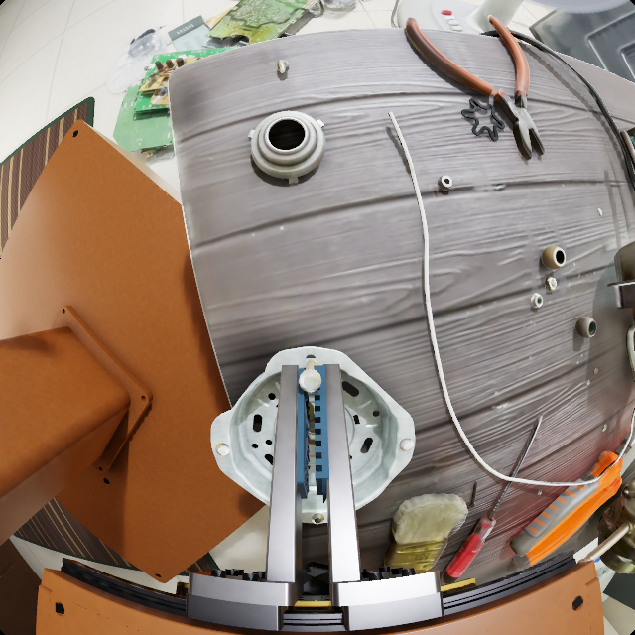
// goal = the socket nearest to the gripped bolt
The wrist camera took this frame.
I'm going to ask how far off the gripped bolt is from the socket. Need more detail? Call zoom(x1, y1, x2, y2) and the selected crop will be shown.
zoom(260, 330, 360, 430)
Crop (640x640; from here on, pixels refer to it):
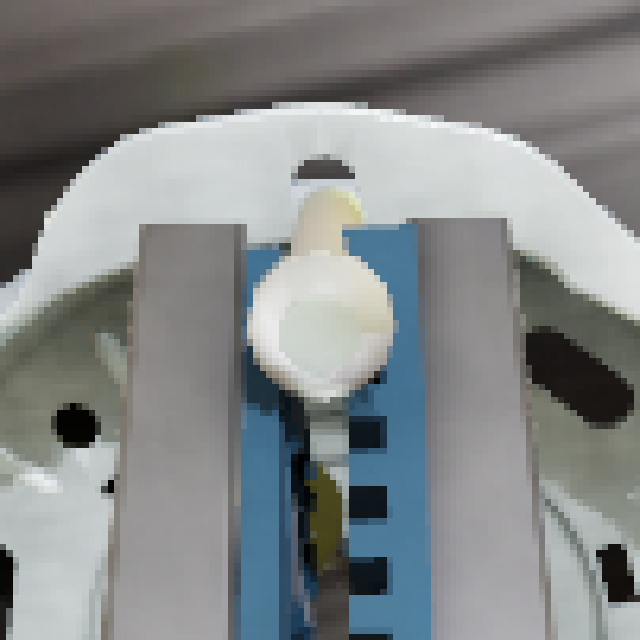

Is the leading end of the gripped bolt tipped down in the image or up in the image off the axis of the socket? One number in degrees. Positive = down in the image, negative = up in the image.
1
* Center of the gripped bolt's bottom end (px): [330, 215]
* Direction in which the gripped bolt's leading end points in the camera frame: [0.00, -0.08, 1.00]
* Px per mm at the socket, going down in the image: 14.1
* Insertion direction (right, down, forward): [-0.02, -0.10, 0.99]
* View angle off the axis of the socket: 14°
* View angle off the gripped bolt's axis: 13°

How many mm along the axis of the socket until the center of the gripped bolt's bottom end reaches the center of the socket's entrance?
Can't tell exactly from nearly end-on: probably 4 to 19 mm. A side view would help.
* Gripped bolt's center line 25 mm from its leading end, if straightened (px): [329, 341]
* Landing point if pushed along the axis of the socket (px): [330, 166]
